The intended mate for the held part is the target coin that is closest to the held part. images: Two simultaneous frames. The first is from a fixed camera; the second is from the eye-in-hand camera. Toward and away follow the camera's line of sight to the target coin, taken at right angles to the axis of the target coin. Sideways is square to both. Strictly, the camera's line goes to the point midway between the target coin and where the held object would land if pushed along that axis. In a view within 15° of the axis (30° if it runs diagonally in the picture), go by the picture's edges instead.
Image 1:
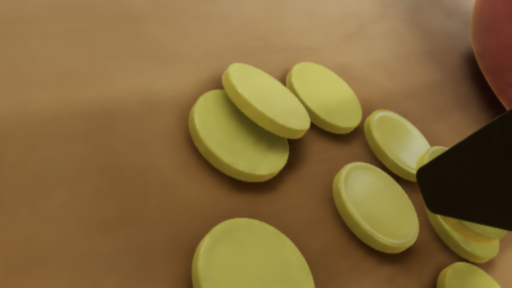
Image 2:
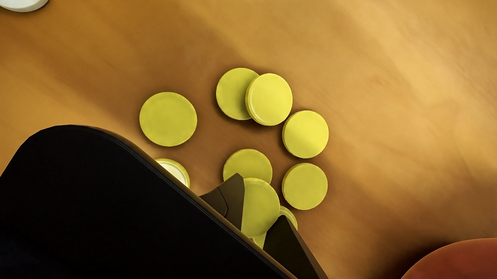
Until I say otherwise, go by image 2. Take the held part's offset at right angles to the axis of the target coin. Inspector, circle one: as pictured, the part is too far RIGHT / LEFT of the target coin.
Left
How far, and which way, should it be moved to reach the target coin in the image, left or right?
7.6 mm right
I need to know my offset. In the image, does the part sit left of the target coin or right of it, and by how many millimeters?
Left of it, 7.6 mm
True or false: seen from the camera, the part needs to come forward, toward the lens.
True
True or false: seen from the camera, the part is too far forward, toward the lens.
False
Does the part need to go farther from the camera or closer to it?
Closer to the camera, by 9.2 mm.
